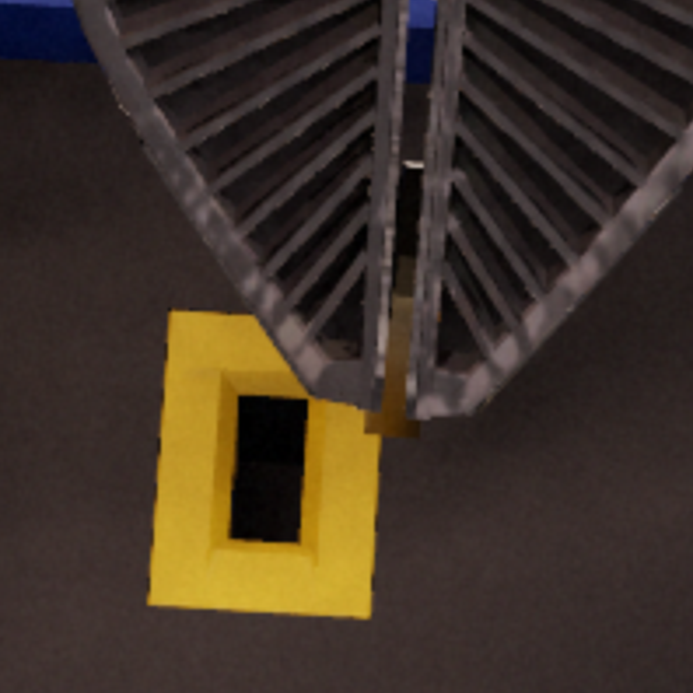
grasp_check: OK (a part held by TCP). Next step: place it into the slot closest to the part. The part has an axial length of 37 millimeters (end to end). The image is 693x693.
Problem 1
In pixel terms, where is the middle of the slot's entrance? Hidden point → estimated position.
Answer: (268, 461)
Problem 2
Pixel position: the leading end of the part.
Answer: (397, 367)
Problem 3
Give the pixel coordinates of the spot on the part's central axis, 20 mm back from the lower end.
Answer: (405, 286)
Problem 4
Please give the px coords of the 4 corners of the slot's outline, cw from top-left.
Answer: (227, 375), (322, 381), (310, 549), (215, 543)
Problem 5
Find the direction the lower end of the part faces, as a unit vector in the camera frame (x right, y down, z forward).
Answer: [-0.02, 0.34, 0.94]
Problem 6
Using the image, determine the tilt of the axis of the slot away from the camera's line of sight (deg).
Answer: 22
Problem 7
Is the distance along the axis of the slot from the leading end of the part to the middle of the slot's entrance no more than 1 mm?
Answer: No
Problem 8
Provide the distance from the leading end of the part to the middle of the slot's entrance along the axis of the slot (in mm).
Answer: 18.2
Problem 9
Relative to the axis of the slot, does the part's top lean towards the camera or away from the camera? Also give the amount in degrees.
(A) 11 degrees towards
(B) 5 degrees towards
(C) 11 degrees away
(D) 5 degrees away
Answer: B
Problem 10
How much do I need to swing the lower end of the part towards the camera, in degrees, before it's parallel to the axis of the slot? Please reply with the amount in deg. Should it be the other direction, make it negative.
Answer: +5
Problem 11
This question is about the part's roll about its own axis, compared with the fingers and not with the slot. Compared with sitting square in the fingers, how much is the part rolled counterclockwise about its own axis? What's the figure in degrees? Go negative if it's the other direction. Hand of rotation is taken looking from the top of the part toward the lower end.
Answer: -1
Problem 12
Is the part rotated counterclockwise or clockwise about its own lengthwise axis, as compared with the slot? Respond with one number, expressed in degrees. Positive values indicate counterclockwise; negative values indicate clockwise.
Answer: -1
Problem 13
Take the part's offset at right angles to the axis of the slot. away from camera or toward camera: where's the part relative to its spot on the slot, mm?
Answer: away from camera, 1.1 mm
